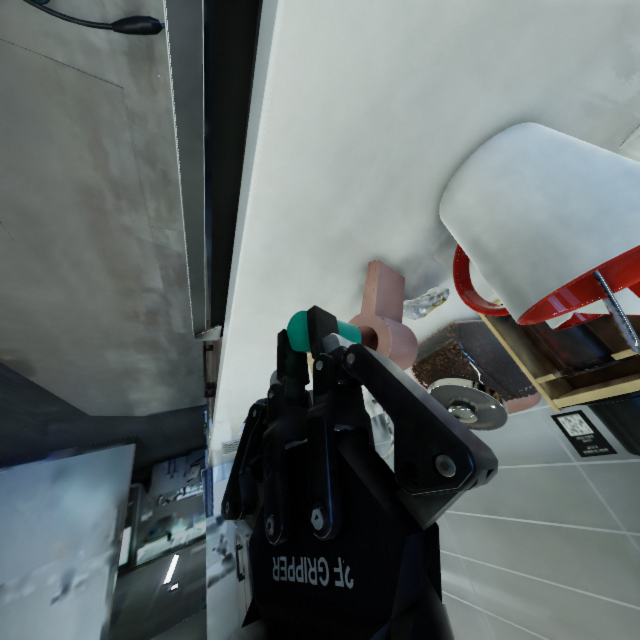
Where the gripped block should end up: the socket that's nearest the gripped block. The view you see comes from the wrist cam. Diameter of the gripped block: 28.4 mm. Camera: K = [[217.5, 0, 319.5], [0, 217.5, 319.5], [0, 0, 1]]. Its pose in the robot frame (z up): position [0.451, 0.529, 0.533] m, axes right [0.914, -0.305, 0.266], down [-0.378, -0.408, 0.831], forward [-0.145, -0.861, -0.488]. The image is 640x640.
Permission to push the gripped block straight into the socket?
Not yet. Swing the gripped block's tail end 6.9° farther from the camera, pivoting on its leading end. Then push it straight in.
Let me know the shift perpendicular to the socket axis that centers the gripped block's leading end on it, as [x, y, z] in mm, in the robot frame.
[0.0, 0.0, -0.5]
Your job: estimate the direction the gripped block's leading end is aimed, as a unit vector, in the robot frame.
[0.40, -0.91, -0.07]
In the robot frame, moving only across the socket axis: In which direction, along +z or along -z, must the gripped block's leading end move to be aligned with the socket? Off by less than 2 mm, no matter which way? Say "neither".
neither
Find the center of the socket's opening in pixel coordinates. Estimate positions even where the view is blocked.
(363, 341)
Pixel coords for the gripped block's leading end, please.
(347, 339)
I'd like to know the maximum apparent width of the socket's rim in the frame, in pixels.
33
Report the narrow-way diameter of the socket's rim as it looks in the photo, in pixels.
28
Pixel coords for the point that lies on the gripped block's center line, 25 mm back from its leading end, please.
(331, 336)
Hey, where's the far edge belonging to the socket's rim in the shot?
(350, 339)
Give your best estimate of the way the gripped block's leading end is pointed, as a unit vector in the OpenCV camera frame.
[0.62, 0.16, 0.76]
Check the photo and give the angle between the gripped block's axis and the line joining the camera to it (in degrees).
32.0
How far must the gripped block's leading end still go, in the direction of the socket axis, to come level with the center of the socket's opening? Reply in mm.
25.1 mm
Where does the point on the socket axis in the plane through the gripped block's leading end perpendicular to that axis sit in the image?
(347, 338)
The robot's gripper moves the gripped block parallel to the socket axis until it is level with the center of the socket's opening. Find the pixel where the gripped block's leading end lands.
(363, 342)
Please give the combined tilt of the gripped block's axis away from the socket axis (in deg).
6.9
